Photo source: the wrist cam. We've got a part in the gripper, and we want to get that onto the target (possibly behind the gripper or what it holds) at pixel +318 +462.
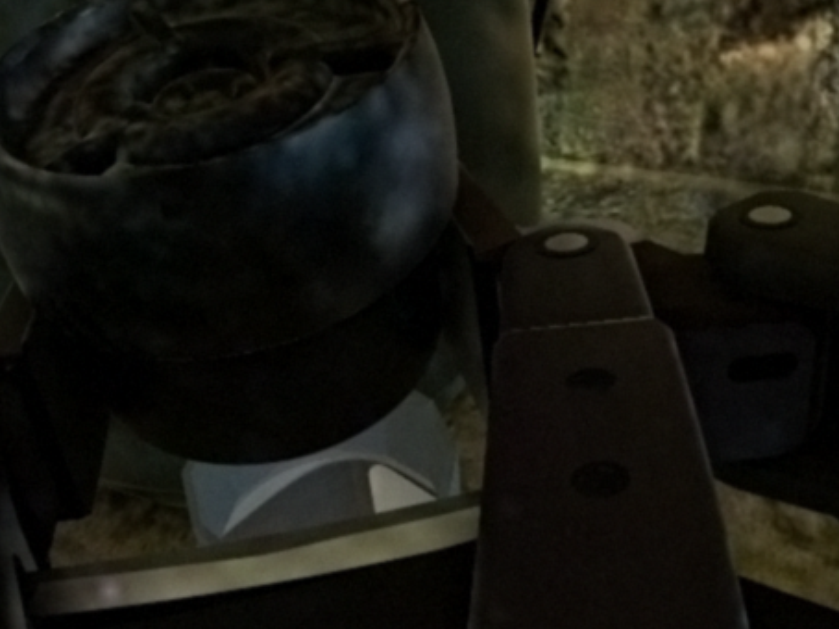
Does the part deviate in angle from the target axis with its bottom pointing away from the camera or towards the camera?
Away

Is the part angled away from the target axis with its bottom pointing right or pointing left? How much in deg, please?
Right, 1 degree

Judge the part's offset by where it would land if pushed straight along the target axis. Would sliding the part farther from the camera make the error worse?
Yes

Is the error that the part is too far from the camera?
Yes

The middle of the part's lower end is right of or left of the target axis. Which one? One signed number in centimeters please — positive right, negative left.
-0.3

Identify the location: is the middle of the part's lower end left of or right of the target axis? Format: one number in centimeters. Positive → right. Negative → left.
-0.3

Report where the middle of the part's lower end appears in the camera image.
(266, 327)

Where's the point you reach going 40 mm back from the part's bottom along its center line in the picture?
(197, 59)

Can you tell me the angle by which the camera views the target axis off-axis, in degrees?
40 degrees

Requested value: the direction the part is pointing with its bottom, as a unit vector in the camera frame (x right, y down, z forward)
[0.16, 0.78, 0.61]

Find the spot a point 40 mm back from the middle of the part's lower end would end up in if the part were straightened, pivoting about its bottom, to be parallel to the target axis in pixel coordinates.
(201, 50)

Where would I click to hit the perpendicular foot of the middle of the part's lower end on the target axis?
(292, 346)

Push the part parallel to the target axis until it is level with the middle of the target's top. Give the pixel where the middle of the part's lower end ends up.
(294, 443)
